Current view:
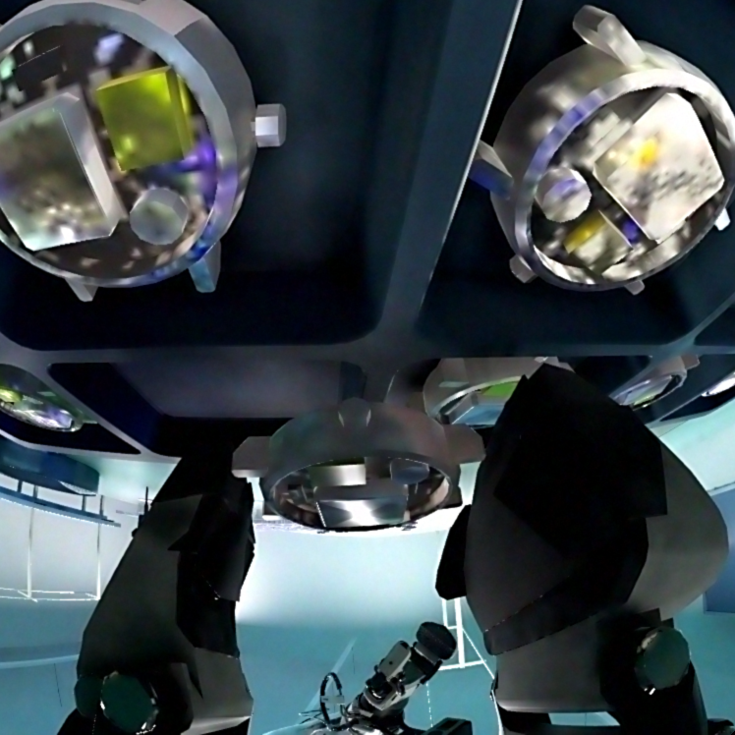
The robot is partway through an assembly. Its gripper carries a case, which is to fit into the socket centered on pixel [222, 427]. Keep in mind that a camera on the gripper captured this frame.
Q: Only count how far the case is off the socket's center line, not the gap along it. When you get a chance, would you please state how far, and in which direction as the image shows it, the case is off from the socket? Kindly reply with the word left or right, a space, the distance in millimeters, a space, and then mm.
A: right 29.2 mm
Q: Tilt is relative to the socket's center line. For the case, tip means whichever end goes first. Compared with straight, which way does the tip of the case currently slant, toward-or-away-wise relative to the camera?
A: Away from the camera
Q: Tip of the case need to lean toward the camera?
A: Yes
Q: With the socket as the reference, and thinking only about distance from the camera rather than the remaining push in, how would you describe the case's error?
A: Closer to the camera than the target
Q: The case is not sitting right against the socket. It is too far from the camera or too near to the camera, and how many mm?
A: Too near to the camera, by 13.2 mm.
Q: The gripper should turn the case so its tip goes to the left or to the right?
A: So the tip goes to the left.
